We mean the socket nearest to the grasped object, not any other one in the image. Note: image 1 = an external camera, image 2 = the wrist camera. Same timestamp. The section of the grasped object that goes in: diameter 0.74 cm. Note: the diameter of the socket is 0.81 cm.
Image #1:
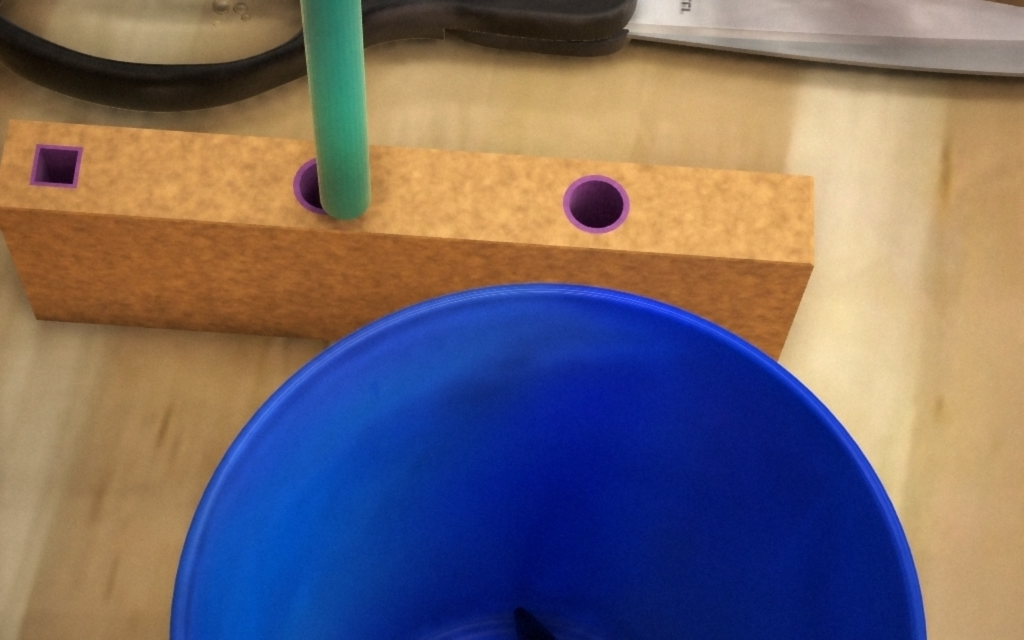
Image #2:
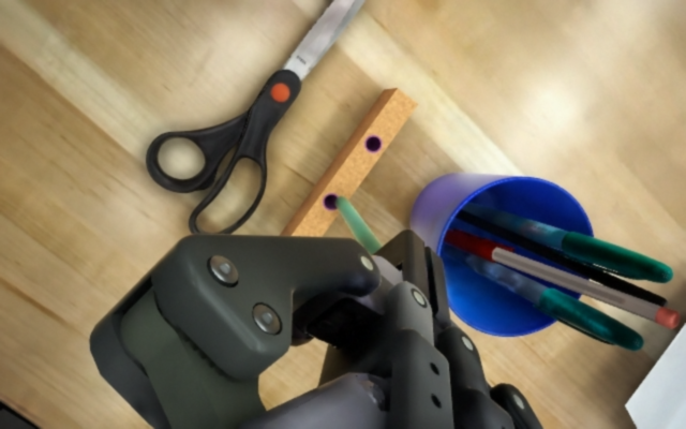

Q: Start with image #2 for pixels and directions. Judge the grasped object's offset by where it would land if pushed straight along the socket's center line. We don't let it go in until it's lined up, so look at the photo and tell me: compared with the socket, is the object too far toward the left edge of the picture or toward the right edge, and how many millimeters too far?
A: Toward the right edge, 5.3 mm

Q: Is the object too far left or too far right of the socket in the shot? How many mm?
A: Right, 5.3 mm

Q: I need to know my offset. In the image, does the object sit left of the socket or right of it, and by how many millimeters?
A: Right of it, 5.3 mm
